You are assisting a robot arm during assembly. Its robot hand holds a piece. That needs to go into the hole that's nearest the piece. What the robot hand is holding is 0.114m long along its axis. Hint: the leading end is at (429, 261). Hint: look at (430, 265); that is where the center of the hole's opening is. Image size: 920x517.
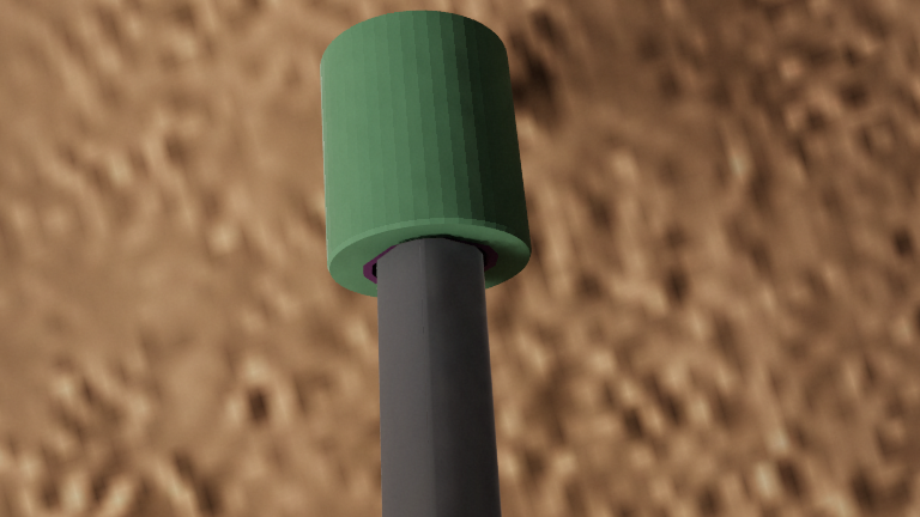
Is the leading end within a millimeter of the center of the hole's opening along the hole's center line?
Yes
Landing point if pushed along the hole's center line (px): (429, 255)
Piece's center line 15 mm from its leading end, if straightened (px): (439, 387)
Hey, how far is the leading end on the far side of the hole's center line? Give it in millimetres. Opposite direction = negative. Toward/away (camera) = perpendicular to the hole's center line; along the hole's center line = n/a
-3.2
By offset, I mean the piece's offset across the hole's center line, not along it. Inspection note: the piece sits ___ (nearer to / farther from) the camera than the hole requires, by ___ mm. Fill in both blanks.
Nearer to, 3.2 mm
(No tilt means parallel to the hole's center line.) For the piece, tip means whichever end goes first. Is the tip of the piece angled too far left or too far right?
Too far right
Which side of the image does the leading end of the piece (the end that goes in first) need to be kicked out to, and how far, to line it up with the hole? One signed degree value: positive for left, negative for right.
2°
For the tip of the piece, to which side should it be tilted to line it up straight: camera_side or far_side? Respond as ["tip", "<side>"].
["tip", "camera_side"]
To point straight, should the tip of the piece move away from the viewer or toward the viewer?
toward
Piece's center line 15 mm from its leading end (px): (435, 385)
